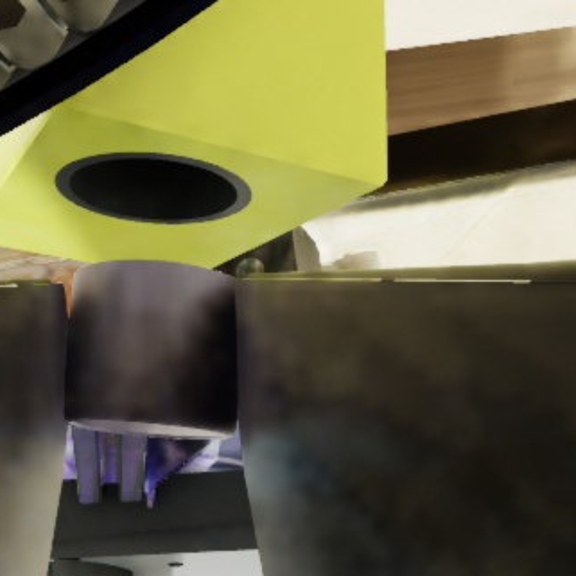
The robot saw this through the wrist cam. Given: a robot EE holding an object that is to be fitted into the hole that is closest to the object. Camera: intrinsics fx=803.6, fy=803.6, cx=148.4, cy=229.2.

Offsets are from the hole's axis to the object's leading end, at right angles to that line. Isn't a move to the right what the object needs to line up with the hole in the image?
No
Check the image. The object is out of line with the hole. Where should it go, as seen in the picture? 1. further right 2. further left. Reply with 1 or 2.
2
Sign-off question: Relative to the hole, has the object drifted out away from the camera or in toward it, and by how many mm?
In toward the camera, 1.7 mm
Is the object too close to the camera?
Yes.
